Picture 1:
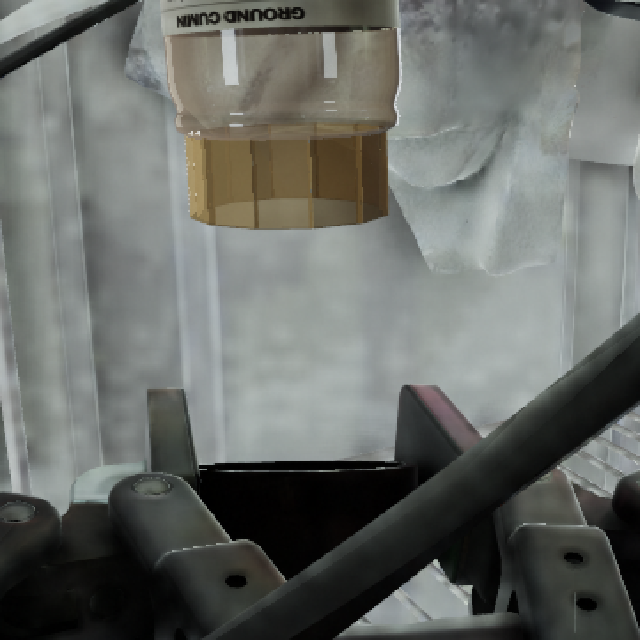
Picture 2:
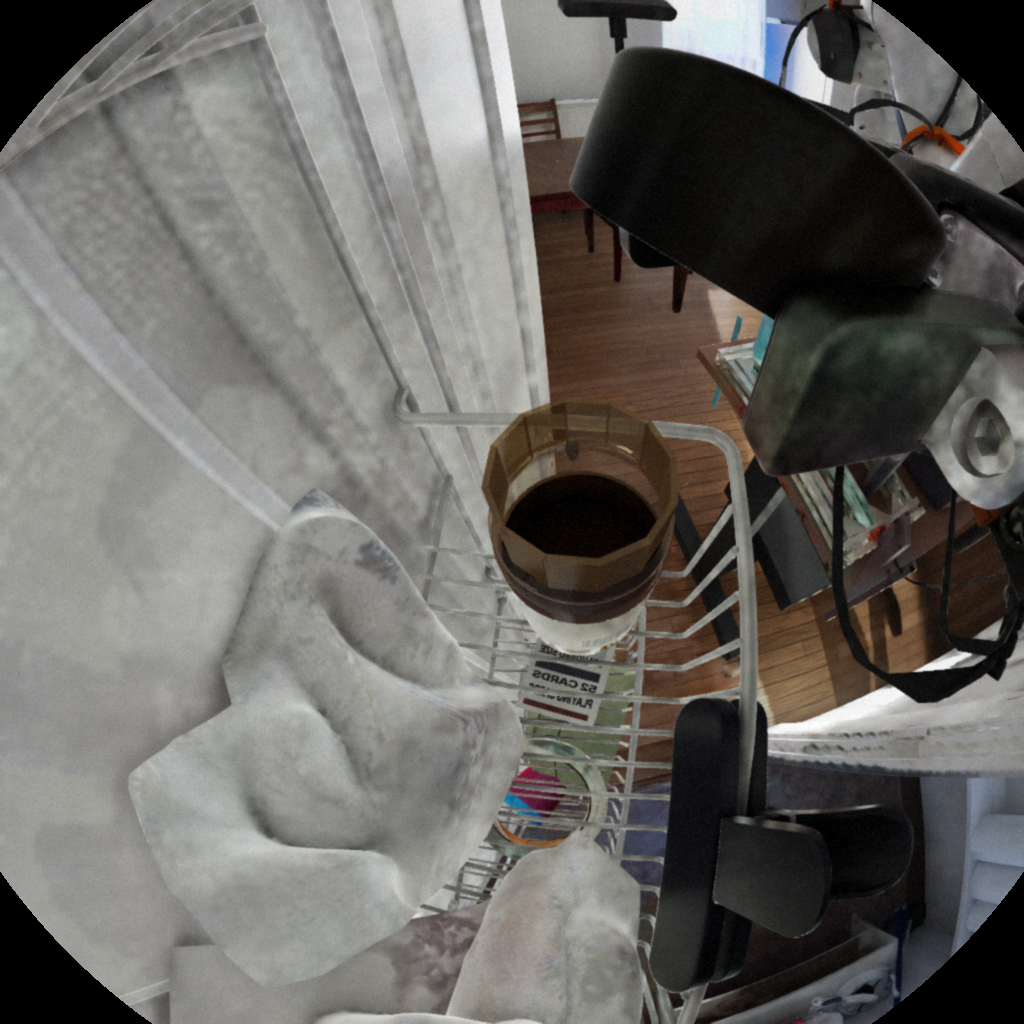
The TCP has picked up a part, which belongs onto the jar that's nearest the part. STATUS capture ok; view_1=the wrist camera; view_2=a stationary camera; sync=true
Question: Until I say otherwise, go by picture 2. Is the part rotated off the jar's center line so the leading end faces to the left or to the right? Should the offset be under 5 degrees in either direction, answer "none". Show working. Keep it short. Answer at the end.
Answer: Leading end at (729, 249)
10 mm back along its center line: (762, 187)
If it were straight, that would be at (741, 182)
The difference has a component of 25.5 px to the right
At about 8.0 px/mm, that's 25.5 / 8.0 = 3.2 mm
Its tail end leans asin(3.2 / 10) = 19° that way, so its leading end points to the left
Final answer: Left

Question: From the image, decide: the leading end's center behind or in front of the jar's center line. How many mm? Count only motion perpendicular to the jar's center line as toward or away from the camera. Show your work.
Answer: Picture 2: leading end at (729, 249), jar at (581, 471)
Picture 1: leading end at (297, 465), jar at (290, 212)
Let g be the gap along the axis, d the offset away from picture 2's camera, and s the offset to the right in picture 2
s ≈ 18.7 mm
In picture 2 it looks 29.6 mm out along the axis: 0.53 g + 0.83 d - 0.18 s = 29.6
In picture 1 it looks 45.9 mm out along the axis: 0.99 g + 0.09 d + 0.13 s = 45.9
Solving: g = 42.8 mm, d = 12.4 mm
Final answer: Behind, 12.4 mm

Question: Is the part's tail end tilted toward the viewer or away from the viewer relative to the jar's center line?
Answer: Away

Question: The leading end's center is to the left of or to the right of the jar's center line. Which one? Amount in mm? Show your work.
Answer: Leading end at (729, 249), jar at (581, 471)
Gap along the axis ≈ 43.0 mm
Pushed straight on, it lands at (682, 439)
Its miss has a component of 94.3 px to the right
Scale that way ≈ 5.06 px/mm
Offset = 94.3 / 5.06 = 18.6 mm
Final answer: Right, 18.6 mm

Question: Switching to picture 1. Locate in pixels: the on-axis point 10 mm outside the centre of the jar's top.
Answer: (292, 262)

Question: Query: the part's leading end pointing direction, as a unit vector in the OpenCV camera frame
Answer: [0.00, -1.00, 0.08]

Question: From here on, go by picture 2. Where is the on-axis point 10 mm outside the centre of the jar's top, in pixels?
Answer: (580, 440)

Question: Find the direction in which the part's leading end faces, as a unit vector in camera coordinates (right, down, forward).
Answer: [-0.23, 0.54, 0.81]

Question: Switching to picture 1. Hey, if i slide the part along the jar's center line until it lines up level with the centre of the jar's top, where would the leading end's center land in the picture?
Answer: (293, 232)

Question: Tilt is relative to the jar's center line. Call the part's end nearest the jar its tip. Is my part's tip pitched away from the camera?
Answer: Yes.

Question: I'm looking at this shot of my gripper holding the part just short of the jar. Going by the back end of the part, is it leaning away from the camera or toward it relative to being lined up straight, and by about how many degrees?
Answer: Toward the camera, 22°
